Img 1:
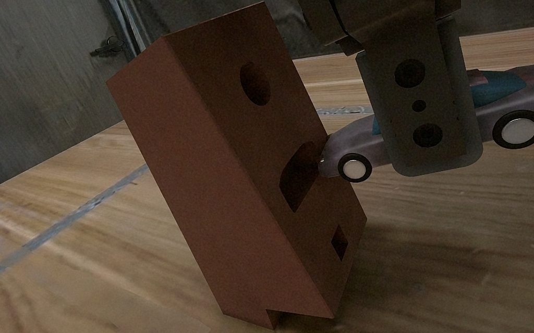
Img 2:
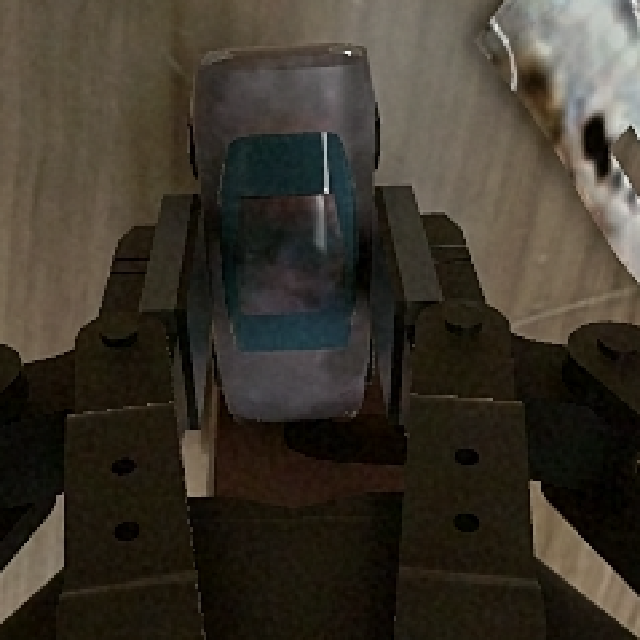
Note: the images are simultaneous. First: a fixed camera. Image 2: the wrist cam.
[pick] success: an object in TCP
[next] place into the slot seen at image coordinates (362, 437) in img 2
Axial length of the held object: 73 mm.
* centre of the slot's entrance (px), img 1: (302, 171)
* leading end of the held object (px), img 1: (321, 156)
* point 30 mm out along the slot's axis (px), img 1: (387, 153)
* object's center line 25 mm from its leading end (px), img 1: (388, 138)
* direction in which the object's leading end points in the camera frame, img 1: [-0.83, 0.24, 0.50]
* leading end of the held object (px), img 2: (295, 418)
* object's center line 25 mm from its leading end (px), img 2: (291, 312)
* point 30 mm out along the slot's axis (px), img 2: (392, 314)
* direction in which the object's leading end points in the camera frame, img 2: [0.06, 0.76, 0.64]
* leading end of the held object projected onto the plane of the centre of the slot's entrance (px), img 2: (294, 424)
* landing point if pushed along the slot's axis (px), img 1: (317, 157)
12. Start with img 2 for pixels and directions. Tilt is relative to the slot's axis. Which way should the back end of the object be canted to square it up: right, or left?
It should be canted right.
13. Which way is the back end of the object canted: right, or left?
It's canted left.
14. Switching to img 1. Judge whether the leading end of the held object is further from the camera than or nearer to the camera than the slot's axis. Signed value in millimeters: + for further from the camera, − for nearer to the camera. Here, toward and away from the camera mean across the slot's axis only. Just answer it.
+13.0
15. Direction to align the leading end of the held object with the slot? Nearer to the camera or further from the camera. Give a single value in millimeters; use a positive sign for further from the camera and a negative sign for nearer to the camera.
-13.0
